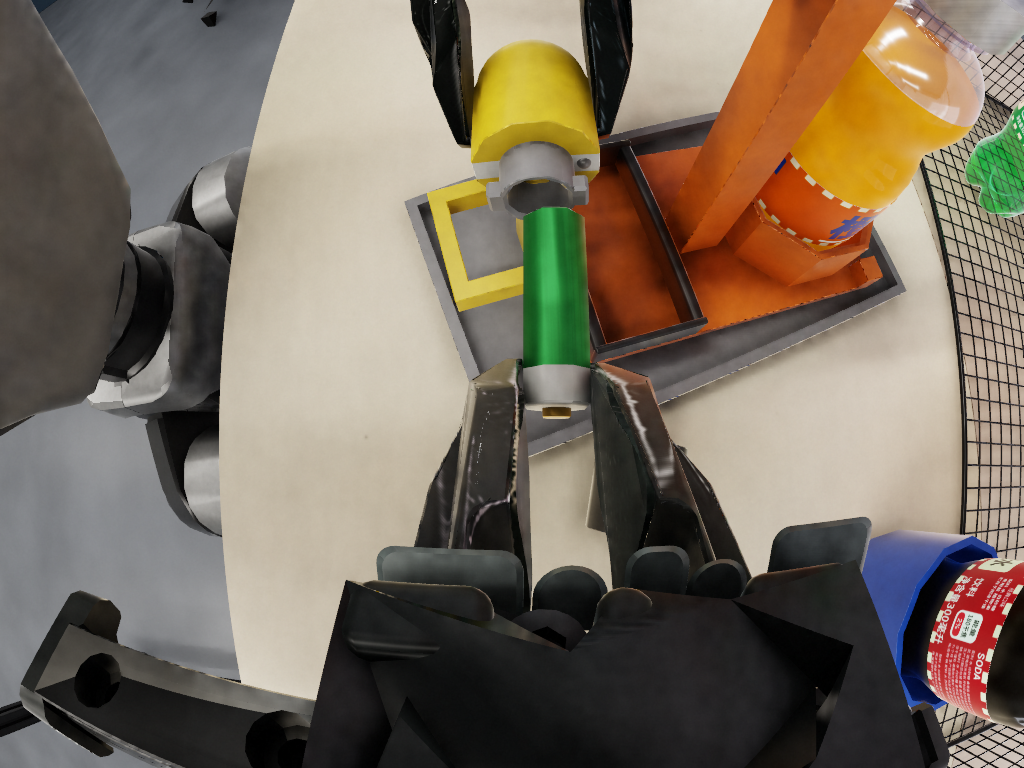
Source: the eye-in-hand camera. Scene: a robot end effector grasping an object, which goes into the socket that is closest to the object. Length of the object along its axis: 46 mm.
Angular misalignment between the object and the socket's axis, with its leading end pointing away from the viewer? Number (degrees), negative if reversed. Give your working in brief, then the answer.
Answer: If it were straight, the object would be seen about 56° from end-on
It's seen about 62° from end-on
Its rear end leans 62 - 56 = 6° away from the viewer, so its leading end points toward the viewer
Final answer: -6

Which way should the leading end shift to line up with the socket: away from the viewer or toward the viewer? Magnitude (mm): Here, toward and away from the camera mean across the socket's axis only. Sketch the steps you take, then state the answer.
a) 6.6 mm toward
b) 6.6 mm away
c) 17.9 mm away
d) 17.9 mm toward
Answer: Leading end at (553, 219), socket at (538, 200)
Gap along the axis ≈ 10.7 mm
Pushed straight in, it lands at (550, 184)
Its miss has a component of 15.6 px toward the viewer
Scale that way ≈ 2.38 px/mm
Offset = 15.6 / 2.38 = 6.6 mm
Final answer: b

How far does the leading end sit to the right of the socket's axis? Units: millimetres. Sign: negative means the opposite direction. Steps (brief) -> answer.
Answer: Leading end at (553, 219), socket at (538, 200)
Gap along the axis ≈ 10.7 mm
Pushed straight in, it lands at (550, 184)
Its miss has a component of 13.8 px to the right
Scale that way ≈ 4.01 px/mm
Offset = 13.8 / 4.01 = 3.4 mm
Final answer: 3.4

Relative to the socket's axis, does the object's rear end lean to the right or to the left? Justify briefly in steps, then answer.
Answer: Leading end at (553, 219)
30 mm back along its center line: (555, 343)
If it were straight, that would be at (560, 339)
The difference has a component of 4.2 px to the left
At about 4.7 px/mm, that's 4.2 / 4.7 = 0.9 mm
Its rear end leans asin(0.9 / 30) = 2° that way, so its leading end points to the right
Final answer: left

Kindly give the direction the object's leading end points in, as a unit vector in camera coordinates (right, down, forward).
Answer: [0.01, -0.99, 0.16]
